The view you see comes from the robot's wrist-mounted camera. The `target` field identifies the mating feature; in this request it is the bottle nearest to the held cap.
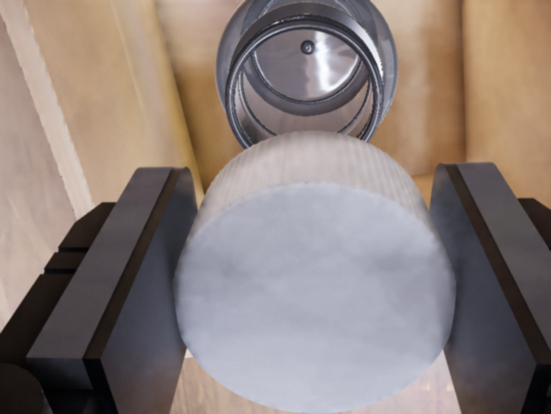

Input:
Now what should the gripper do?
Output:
Move the held cap 0.002 m left and 0.014 m towards the camera. Then slide it straight on.
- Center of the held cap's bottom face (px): (311, 240)
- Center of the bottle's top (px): (303, 103)
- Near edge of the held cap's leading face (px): (316, 129)
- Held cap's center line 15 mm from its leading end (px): (312, 297)
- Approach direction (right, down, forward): [0.07, -0.42, 0.90]
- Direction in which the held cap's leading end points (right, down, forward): [0.06, -0.45, 0.89]
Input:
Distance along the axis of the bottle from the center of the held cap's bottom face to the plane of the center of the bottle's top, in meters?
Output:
Hard to tell from nearly end-on: about 0.029 to 0.041 m. A look from the side would settle it.
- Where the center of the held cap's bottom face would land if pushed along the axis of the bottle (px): (312, 168)
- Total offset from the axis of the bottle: 0.014 m
